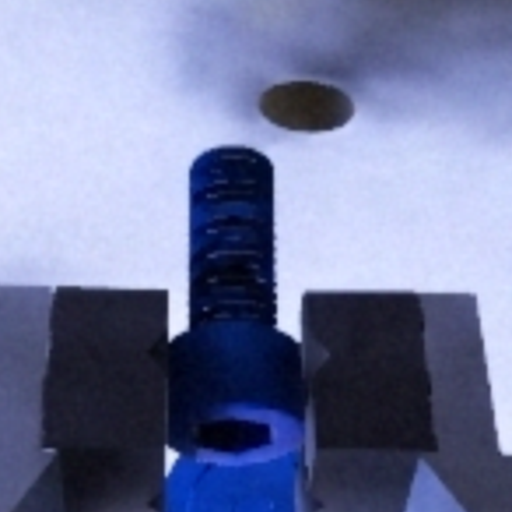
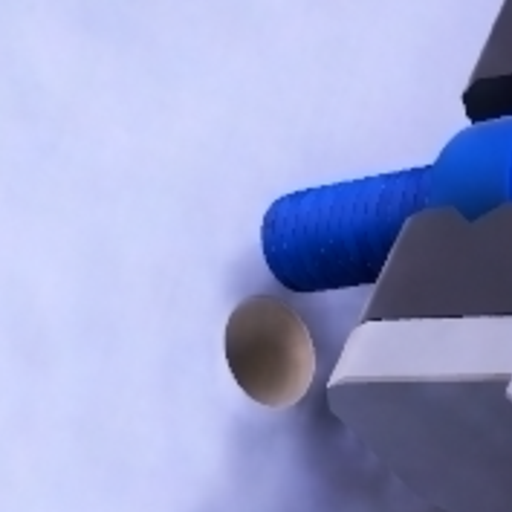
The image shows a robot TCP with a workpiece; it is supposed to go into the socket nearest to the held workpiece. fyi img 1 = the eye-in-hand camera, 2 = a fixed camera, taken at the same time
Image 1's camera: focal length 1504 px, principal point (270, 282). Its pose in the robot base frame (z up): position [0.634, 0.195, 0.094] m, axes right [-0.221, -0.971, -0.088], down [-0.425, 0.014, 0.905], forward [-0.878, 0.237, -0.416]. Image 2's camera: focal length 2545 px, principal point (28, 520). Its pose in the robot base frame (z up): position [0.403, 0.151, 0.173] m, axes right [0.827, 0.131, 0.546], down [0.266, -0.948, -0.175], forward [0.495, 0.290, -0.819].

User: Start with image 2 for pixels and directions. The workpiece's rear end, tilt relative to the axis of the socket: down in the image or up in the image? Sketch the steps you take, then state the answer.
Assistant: Leading end at (299, 242)
10 mm back along its center line: (389, 227)
If it were straight, that would be at (383, 207)
The difference has a component of 20.6 px down in the image
At about 13.31 px/mm, that's 20.6 / 13.31 = 1.5 mm
Its rear end leans asin(1.5 / 10) = 9° that way, so its leading end points up in the image
=> Down
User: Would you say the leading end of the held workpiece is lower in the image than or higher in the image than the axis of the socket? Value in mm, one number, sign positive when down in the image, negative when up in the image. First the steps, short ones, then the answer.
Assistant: Leading end at (299, 242), socket at (270, 351)
Gap along the axis ≈ 4.9 mm
Pushed straight in, it lands at (260, 258)
Its miss has a component of 90.0 px up in the image
Scale that way ≈ 12.55 px/mm
Offset = 90.0 / 12.55 = 7.2 mm
=> -7.2
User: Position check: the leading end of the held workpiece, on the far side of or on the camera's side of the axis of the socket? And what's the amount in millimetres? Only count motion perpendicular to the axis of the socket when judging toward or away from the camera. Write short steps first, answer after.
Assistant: Image 2: leading end at (299, 242), socket at (270, 351)
Image 1: leading end at (231, 167), socket at (306, 108)
Let g be the gap along the axis, d the offset away from image 2's camera, and s the offset downward in image 2
s ≈ -7.2 mm
In image 2 it looks 5.0 mm out along the axis: 0.66 g + 0.75 d + 0.02 s = 5.0
In image 1 it looks 6.1 mm out along the axis: 0.86 g - 0.34 d - 0.39 s = 6.1
Solving: g = 4.9 mm, d = 2.6 mm
=> Far side, 2.6 mm
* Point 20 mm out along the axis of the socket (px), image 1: (288, 303)
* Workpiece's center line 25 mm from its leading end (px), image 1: (233, 405)
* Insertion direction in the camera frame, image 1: [0.09, -0.91, 0.42]
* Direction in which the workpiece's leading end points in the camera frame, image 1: [-0.02, -0.86, 0.52]
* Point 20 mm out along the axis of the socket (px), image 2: (441, 288)
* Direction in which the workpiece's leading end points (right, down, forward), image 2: [-0.59, 0.03, 0.81]
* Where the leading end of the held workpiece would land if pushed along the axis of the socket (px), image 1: (236, 122)
